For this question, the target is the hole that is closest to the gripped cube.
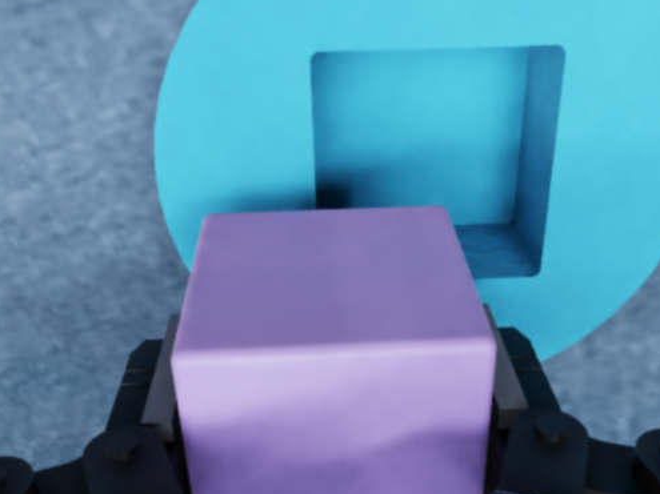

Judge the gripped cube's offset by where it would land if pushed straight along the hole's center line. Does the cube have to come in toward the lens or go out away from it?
in

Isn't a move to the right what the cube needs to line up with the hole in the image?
Yes
